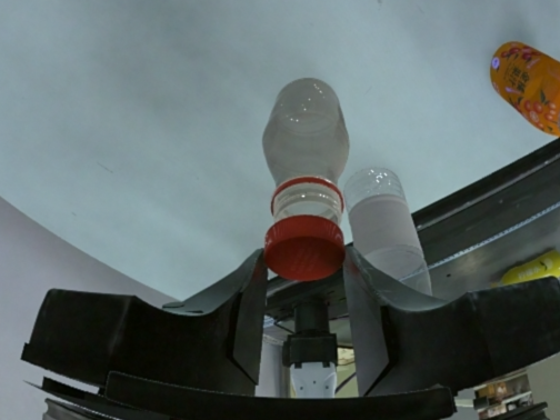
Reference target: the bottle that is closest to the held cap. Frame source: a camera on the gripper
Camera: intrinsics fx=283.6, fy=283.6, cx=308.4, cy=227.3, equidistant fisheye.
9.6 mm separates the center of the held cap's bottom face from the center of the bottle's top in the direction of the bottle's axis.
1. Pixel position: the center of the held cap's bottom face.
(304, 241)

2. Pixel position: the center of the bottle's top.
(307, 224)

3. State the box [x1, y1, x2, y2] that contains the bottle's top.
[275, 201, 340, 244]

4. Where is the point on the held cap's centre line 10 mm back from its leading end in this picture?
(304, 258)

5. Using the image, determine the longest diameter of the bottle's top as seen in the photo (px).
66 px

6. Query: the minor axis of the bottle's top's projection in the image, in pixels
43 px

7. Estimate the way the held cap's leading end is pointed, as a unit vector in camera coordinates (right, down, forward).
[-0.03, -0.76, 0.65]

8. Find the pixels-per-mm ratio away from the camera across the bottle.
1.3

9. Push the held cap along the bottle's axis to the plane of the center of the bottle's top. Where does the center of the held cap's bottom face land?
(304, 227)

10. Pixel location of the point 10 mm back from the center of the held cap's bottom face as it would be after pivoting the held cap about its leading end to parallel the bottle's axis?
(304, 258)

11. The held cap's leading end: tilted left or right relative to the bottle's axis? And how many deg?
0°

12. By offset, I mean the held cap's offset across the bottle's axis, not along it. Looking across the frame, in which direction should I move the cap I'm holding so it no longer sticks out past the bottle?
To the right.

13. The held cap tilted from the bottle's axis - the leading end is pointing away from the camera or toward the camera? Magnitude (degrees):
Away, 1°
